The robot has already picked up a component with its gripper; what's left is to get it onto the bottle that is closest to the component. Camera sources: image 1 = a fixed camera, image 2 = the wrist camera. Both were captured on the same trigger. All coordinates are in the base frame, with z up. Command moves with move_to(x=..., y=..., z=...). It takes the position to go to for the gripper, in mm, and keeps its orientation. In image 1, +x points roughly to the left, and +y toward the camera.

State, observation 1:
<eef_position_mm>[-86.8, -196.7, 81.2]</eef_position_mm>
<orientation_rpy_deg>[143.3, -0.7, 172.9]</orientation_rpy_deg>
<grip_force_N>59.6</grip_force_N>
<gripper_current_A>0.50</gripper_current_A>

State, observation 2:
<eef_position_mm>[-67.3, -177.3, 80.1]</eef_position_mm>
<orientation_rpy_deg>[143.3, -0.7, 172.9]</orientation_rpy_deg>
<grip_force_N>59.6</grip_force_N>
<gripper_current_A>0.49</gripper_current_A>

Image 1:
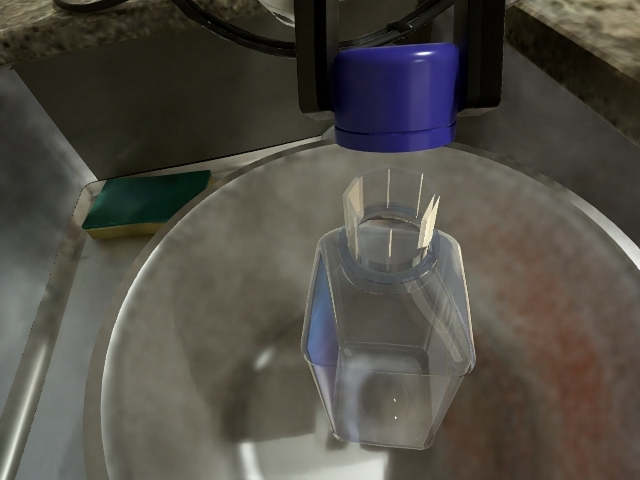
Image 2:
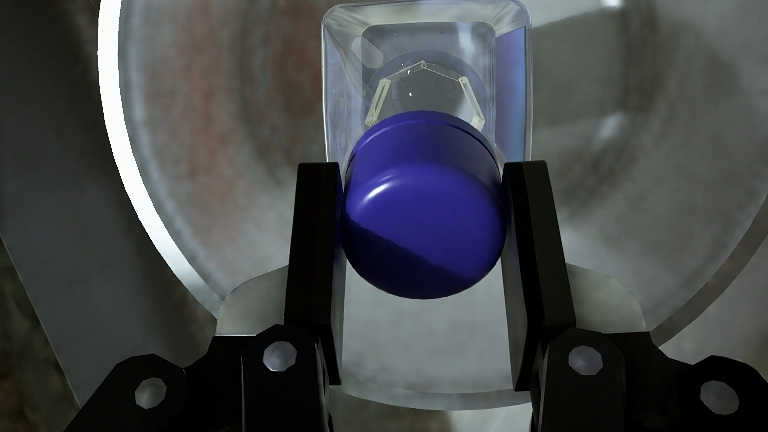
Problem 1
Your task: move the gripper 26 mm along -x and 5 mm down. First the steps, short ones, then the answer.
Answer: Now at [-67.3, -177.3, 80.1]
Move by [-26.0, 0.0, -5.0]
x: -67.3 - 26.0 = -93.3
y: -177.3 + 0.0 = -177.3
z: 80.1 - 5.0 = 75.1
Answer: move_to(x=-93.3, y=-177.3, z=75.1)
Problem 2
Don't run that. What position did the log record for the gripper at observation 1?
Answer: [-86.8, -196.7, 81.2]
